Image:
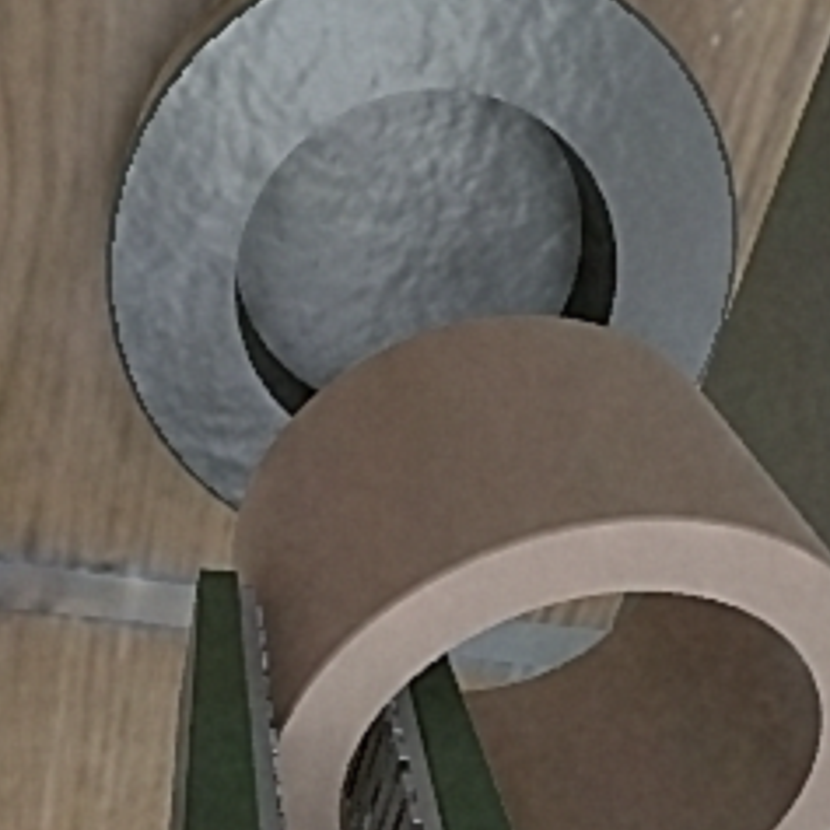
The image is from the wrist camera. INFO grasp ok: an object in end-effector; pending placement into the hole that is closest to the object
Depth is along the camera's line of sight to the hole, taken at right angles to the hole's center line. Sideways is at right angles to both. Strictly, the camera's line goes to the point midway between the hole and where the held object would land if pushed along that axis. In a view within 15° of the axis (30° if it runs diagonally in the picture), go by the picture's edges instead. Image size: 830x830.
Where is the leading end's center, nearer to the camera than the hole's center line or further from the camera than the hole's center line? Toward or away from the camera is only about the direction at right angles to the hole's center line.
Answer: Further
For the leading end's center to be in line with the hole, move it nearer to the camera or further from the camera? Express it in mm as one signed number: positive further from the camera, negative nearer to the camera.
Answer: -10.2
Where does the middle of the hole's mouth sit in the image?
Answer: (428, 291)
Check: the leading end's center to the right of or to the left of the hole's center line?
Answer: Left
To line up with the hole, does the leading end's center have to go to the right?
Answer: Yes
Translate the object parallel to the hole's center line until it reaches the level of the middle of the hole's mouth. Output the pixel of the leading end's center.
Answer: (412, 347)
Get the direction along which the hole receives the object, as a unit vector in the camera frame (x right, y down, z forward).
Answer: [-0.10, -0.50, 0.86]
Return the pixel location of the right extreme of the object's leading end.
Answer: (727, 448)
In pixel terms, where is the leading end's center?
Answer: (486, 547)
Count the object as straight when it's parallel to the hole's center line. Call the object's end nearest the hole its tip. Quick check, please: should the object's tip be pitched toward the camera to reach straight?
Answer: No
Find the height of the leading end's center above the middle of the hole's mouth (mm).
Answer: 86.0 mm
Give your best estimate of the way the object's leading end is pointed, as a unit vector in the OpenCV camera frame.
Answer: [-0.15, -0.57, 0.81]
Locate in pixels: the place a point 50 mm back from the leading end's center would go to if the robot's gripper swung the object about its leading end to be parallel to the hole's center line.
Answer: (565, 760)
